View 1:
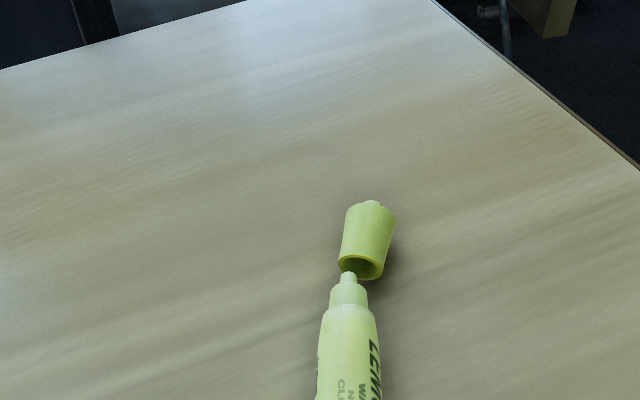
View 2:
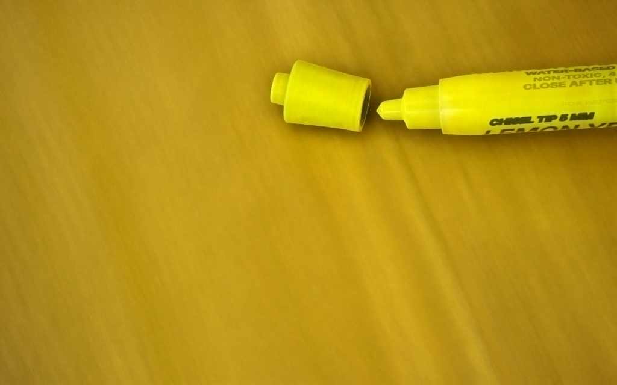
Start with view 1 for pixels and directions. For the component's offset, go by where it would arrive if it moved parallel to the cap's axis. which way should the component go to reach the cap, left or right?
right
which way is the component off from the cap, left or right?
left
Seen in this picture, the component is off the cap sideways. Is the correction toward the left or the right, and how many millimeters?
Toward the right, 3.4 mm
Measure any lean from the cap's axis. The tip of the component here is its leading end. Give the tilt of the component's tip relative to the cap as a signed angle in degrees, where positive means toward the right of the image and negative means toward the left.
-10°
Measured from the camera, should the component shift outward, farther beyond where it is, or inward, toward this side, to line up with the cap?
Outward
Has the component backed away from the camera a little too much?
No
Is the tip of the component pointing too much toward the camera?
No
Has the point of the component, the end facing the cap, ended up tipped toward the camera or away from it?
Away from it
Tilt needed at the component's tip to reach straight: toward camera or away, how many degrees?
Toward, 11°
